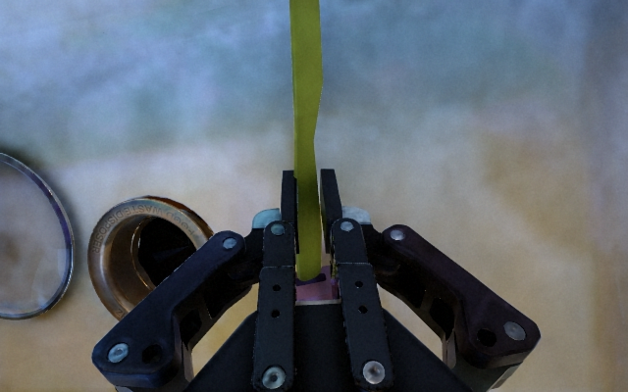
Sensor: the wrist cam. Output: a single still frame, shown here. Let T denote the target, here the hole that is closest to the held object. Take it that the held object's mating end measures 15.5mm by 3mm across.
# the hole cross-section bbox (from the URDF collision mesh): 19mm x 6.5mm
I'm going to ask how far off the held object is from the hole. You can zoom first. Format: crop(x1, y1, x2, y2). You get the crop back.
crop(230, 190, 360, 320)
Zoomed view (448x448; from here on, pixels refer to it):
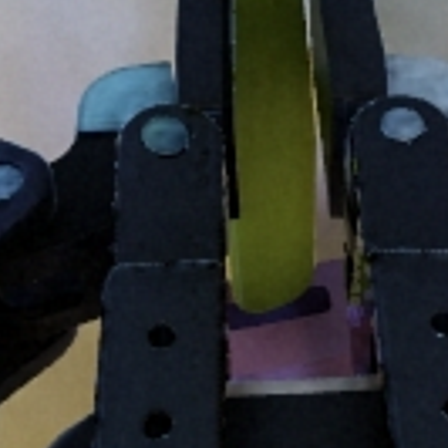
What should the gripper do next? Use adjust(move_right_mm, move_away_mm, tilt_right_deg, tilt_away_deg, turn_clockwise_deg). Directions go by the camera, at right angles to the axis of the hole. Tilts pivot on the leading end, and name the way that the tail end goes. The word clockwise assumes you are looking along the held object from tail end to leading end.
adjust(-0.2, 0.1, -5, -4, 20)
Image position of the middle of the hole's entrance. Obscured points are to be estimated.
[273, 308]
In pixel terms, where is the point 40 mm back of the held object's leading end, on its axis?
[267, 89]
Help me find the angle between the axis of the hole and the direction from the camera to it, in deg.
46.8°
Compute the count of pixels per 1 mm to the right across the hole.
6.1
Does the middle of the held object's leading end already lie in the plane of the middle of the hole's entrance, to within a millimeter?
Yes
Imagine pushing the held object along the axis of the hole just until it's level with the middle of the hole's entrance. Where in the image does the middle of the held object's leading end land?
[275, 308]
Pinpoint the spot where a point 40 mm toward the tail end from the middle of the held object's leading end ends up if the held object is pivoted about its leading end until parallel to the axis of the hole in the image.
[243, 101]
